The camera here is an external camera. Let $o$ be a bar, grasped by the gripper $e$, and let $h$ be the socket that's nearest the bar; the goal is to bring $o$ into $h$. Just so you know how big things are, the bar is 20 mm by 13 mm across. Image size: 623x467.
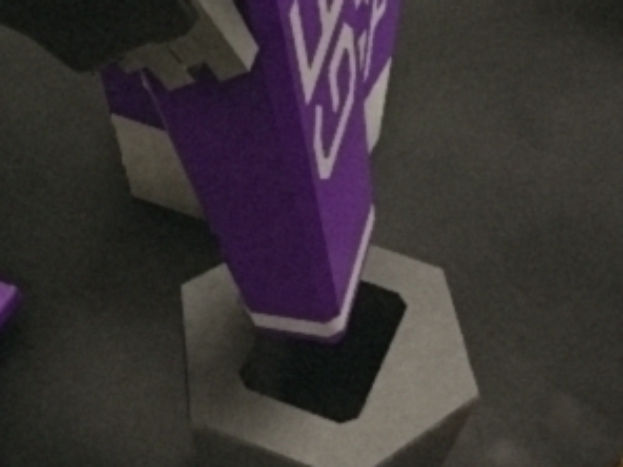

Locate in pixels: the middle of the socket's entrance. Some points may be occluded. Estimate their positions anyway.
(326, 338)

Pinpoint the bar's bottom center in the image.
(315, 280)

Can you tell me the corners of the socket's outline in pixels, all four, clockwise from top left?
(301, 258), (411, 297), (353, 429), (232, 383)

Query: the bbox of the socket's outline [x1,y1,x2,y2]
[232, 258, 411, 429]

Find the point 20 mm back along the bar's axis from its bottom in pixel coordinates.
(286, 162)

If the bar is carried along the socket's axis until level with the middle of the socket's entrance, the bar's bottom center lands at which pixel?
(313, 303)

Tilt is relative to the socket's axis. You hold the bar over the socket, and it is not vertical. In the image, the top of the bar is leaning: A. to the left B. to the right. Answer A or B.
A

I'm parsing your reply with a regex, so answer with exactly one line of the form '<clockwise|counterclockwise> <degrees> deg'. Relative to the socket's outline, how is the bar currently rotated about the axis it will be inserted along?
counterclockwise 6.5 deg

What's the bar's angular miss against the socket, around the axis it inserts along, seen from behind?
6.5 degrees counterclockwise

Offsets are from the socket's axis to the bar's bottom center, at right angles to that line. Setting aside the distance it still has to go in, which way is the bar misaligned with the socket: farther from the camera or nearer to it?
Farther

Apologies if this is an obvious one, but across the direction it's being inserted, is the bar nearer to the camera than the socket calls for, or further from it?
further

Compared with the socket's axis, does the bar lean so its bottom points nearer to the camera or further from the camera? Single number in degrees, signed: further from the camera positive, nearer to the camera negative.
7.6

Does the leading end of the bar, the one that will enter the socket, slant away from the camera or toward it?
away

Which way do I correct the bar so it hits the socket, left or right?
right

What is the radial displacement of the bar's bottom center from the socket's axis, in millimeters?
6
